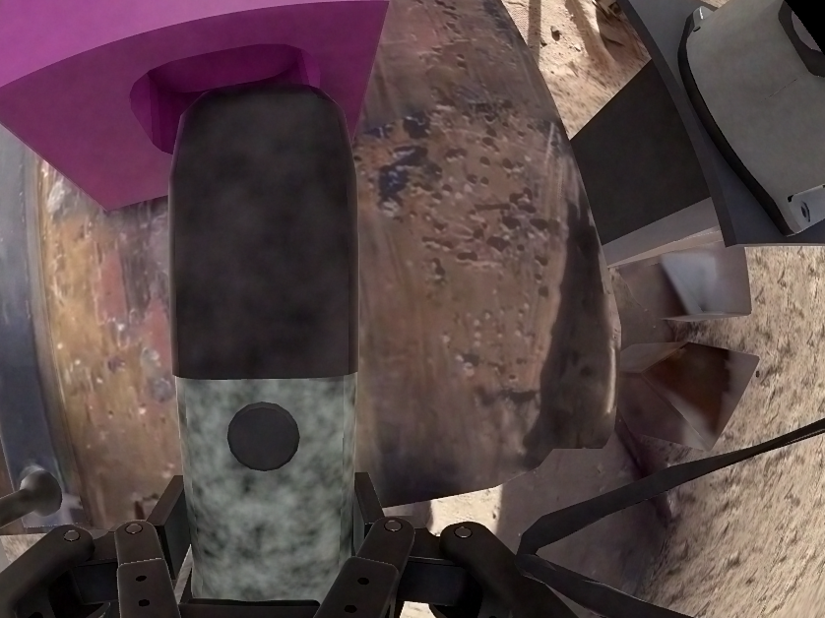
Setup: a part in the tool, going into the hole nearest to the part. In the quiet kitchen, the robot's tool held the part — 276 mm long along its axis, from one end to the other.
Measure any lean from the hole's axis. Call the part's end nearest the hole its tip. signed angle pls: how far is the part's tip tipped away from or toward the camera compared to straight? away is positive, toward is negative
-9°
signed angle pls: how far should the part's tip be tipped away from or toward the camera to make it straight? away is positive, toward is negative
+9°
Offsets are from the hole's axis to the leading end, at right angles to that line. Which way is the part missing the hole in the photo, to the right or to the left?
It's missing it to the right.
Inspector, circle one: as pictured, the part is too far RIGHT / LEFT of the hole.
Right
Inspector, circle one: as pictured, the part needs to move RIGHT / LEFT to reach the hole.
Left
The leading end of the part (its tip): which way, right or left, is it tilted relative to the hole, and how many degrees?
Right, 8°
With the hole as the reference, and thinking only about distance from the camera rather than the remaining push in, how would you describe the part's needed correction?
Further from the camera
